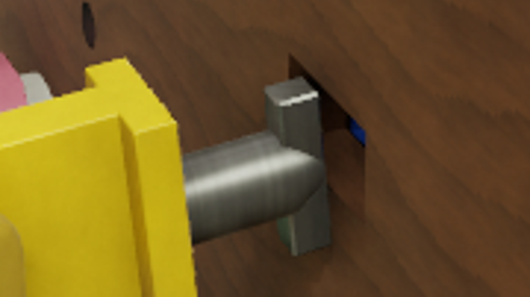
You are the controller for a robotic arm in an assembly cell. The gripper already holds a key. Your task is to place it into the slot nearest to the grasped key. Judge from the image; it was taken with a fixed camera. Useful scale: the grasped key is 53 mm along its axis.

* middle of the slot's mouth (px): (326, 135)
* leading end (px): (318, 161)
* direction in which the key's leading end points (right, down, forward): [0.89, -0.20, 0.40]
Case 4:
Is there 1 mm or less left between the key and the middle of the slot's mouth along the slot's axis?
yes
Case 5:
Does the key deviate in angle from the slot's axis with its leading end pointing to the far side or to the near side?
near side
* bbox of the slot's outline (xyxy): [289, 53, 366, 223]
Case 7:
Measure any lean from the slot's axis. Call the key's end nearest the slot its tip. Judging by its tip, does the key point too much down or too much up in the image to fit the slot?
up
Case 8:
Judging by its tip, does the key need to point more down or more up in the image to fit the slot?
down
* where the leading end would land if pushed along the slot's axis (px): (328, 159)
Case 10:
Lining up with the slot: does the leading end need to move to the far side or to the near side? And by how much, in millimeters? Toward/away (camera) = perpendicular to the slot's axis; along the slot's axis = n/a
near side, 1 mm
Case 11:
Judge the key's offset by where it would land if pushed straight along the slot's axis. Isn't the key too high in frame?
No
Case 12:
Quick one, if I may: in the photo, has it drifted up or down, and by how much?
Down, 2 mm
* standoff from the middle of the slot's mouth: 1 mm
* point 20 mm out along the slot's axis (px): (116, 176)
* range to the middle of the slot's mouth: 20.2 cm
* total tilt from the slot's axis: 6 degrees
